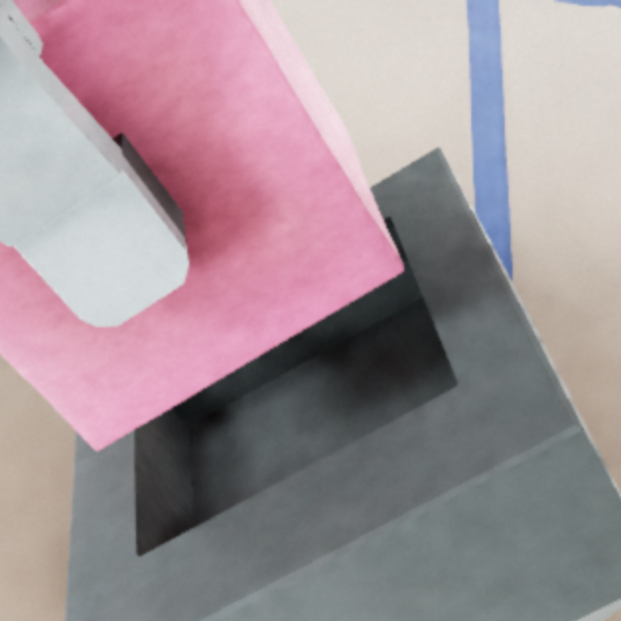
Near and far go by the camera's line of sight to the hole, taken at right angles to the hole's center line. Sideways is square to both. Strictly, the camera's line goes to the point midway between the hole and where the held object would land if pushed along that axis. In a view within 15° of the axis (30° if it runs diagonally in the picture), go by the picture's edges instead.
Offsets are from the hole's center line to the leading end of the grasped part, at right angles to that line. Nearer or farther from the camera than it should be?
farther
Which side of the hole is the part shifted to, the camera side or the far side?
The far side, 2.2 mm.
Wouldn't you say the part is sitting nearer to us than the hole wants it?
No
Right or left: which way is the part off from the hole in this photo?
It's off to the right.
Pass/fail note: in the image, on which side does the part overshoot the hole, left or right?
Right
